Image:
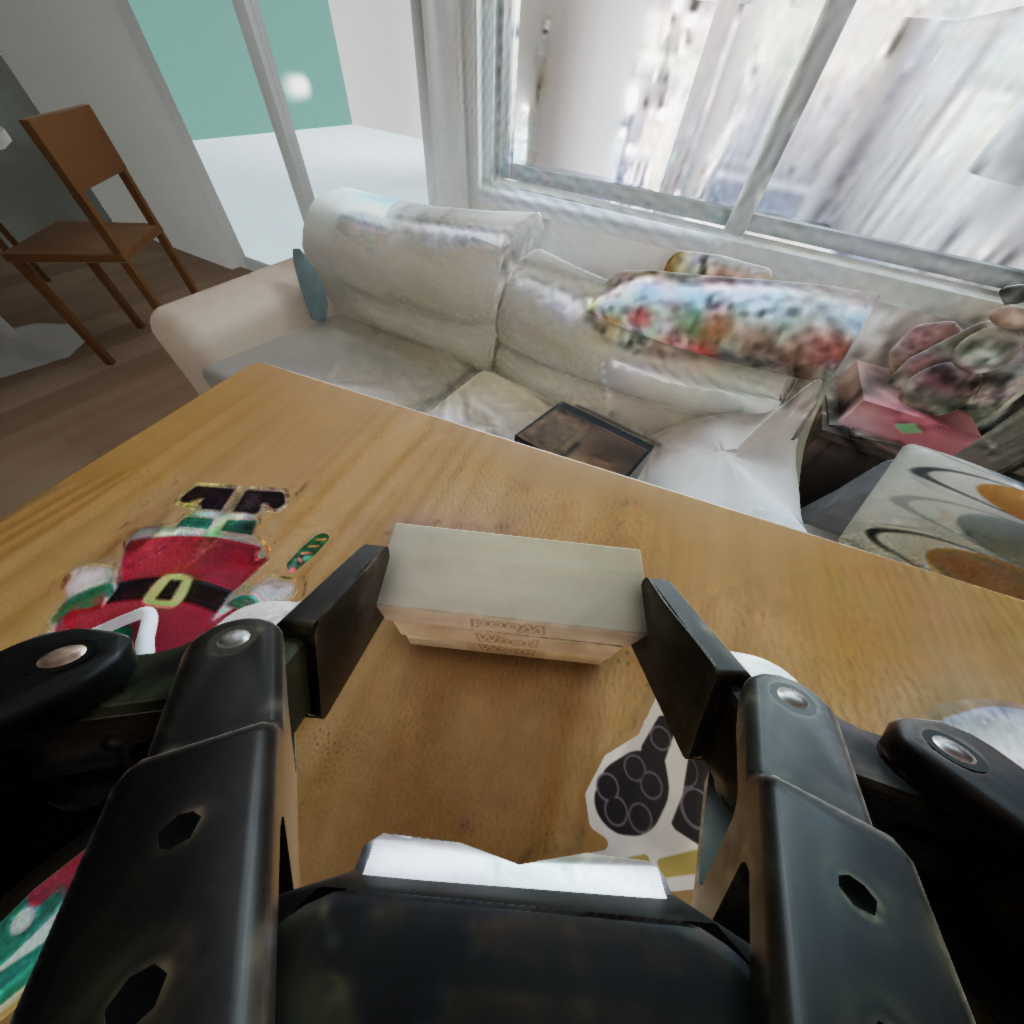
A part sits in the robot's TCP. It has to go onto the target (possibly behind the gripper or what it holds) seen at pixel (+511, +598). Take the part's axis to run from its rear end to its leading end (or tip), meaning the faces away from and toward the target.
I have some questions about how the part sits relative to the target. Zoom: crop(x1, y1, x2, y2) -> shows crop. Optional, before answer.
crop(250, 410, 690, 850)
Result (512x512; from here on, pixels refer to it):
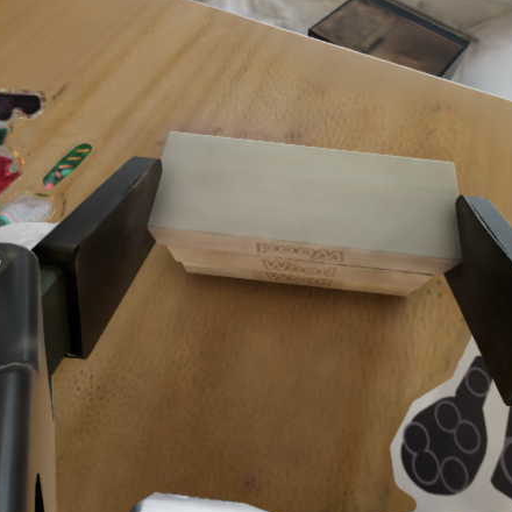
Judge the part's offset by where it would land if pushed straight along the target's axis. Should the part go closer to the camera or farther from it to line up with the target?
Farther
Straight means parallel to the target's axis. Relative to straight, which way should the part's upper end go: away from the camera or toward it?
Its upper end should go away from the camera.
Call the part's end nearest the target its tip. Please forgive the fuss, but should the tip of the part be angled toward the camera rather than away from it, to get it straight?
Yes
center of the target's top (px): x=303, y=219
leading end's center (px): x=304, y=212
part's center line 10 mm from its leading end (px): x=307, y=198
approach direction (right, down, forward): [-0.07, 0.60, 0.80]
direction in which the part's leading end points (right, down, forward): [-0.07, 0.54, 0.84]
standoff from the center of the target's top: 10.0 mm
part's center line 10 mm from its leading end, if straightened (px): x=307, y=196
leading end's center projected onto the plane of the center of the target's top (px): x=301, y=226
